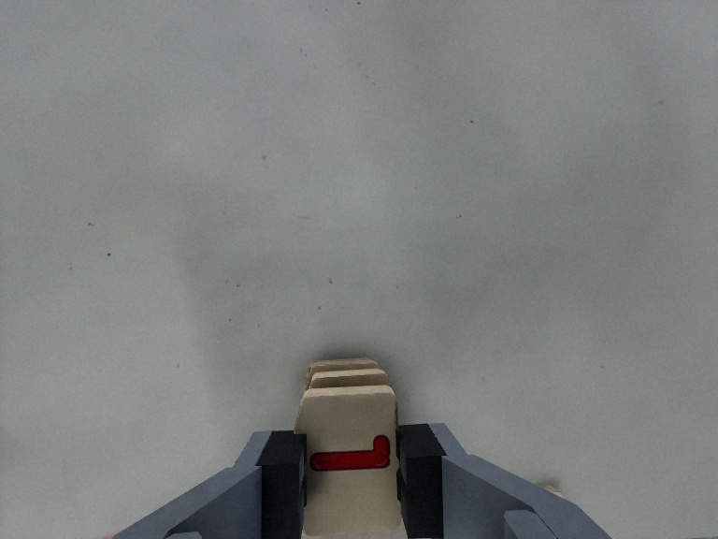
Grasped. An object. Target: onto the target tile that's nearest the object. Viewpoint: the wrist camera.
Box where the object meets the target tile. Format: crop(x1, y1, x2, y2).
crop(250, 279, 510, 539)
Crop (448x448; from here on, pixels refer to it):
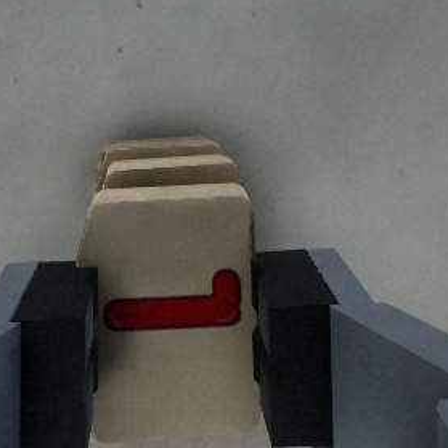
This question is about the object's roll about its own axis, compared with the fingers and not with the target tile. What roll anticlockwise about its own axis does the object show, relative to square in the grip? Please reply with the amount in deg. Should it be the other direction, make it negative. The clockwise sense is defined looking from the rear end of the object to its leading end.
+1
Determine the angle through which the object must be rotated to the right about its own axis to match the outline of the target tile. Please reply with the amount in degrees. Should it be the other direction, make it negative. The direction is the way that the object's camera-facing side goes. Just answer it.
0
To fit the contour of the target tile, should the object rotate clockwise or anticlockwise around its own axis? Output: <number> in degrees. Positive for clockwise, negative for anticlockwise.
0
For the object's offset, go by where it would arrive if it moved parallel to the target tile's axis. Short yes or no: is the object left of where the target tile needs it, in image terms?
Yes
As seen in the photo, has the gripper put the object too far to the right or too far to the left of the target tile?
It has put it too far to the left.
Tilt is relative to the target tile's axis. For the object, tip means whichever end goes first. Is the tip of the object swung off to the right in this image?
Yes.
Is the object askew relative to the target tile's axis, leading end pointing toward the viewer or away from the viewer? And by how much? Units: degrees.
Toward, 3°
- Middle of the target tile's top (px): (172, 266)
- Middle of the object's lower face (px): (167, 294)
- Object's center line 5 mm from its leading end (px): (167, 314)
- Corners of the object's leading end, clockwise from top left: (80, 190), (247, 181), (254, 400), (83, 413)
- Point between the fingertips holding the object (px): (174, 294)
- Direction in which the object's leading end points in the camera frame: [-0.06, 0.06, 1.00]
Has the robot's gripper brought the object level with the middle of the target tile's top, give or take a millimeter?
No
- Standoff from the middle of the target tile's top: 8.7 mm
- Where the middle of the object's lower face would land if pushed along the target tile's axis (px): (163, 269)
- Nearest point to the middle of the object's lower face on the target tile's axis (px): (177, 291)
